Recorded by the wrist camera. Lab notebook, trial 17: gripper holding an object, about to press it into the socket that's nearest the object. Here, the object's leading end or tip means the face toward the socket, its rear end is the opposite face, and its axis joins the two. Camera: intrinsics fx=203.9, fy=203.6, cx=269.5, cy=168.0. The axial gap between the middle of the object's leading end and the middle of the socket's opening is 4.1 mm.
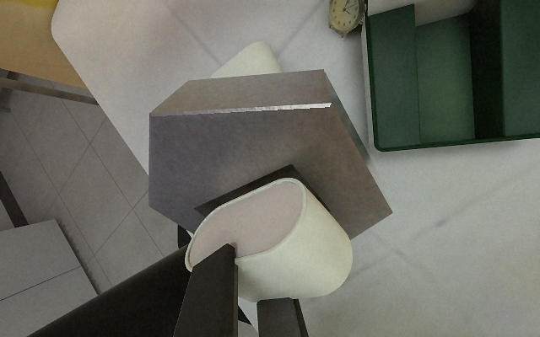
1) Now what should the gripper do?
Shift the object 7.2 mm left and 4.1 mm away from the camera. Then slide it straight in.
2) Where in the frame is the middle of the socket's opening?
(258, 209)
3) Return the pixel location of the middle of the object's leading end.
(269, 213)
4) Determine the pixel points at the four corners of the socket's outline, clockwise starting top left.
(193, 208), (291, 163), (331, 211), (236, 239)
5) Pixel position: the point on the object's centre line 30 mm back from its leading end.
(261, 264)
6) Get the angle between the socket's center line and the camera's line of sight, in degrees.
55°
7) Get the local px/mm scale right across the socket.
1.6
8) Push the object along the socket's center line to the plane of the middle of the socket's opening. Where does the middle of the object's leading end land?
(270, 208)
